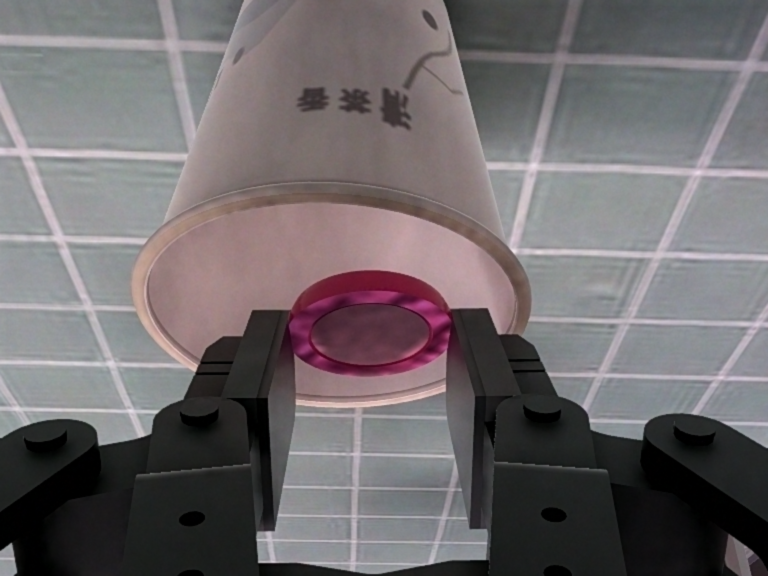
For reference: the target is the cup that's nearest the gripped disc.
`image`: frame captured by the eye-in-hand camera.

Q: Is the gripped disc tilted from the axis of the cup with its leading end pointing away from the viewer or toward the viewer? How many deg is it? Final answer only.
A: Toward, 1°
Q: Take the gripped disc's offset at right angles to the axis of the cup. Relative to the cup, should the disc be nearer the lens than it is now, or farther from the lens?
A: Farther
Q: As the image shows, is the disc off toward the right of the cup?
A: Yes
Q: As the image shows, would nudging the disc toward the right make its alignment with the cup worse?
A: Yes
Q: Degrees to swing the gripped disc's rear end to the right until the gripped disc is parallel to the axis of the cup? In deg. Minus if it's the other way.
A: -1
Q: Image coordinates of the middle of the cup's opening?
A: [333, 317]
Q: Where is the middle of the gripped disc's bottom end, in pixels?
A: [370, 309]
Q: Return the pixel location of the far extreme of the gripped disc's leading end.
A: [367, 349]
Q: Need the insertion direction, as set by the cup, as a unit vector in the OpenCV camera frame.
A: [0.00, -0.81, 0.58]
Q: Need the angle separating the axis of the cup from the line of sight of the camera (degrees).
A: 56°
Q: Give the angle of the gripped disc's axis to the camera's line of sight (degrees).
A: 57°
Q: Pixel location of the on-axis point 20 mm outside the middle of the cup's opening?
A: [329, 413]
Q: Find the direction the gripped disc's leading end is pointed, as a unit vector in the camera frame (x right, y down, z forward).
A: [-0.02, -0.82, 0.57]
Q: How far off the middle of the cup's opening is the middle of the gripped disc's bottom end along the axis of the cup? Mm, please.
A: 1.8 mm
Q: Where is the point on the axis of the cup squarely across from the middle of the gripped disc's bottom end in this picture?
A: [333, 325]
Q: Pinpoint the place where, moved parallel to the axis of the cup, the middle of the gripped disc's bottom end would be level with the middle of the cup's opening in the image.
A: [370, 300]
